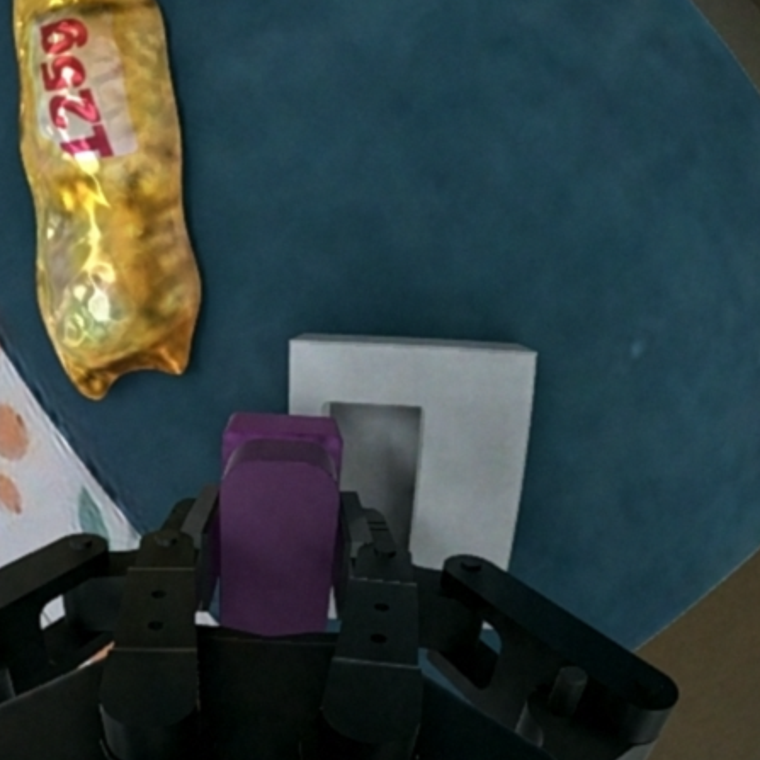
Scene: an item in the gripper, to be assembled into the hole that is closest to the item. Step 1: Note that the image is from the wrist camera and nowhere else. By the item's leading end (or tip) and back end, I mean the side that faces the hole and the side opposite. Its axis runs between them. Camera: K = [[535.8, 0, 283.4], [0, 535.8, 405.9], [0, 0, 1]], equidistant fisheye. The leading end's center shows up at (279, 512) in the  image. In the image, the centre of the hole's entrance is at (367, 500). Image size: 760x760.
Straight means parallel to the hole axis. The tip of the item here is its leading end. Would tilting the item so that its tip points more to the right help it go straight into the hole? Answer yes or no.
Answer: yes
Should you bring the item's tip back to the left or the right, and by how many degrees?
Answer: The right, 11°
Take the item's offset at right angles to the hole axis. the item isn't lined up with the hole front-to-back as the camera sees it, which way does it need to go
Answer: forward, toward the camera
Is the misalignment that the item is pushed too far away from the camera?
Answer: Yes
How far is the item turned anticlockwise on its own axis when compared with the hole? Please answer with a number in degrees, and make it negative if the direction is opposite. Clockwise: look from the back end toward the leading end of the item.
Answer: -2
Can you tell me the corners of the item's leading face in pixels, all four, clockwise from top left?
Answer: (231, 411), (338, 417), (322, 599), (228, 594)
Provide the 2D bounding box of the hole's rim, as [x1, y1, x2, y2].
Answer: [315, 400, 425, 588]
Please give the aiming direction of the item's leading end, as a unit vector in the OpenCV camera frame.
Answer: [0.02, -0.23, 0.97]
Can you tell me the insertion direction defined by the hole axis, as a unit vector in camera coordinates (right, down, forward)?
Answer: [0.21, -0.21, 0.96]
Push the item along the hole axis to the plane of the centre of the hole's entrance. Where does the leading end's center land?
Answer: (287, 498)
